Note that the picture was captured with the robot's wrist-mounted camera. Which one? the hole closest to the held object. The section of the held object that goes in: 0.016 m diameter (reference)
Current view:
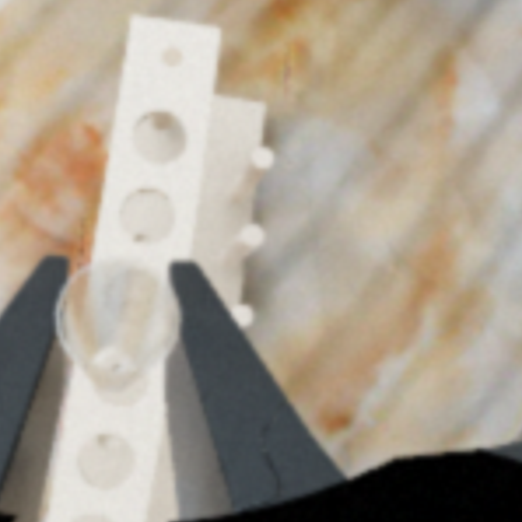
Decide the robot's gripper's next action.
Tilt the held object's tail end 3° toward the bottom of the picture, pivoting on its leading end. Move the held object 3 mm to the right and 4 mm toward the bottom of the picture. Then slide it straight in.
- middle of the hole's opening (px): [121, 380]
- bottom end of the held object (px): [111, 369]
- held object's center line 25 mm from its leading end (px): [112, 366]
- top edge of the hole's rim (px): [121, 351]
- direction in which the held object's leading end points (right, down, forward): [0.05, 0.22, 0.97]
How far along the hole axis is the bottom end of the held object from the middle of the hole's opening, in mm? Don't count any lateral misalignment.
Hard to tell from nearly end-on: roughly 0 to 26 mm. A look from the side would help.
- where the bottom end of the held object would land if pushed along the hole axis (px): [111, 369]
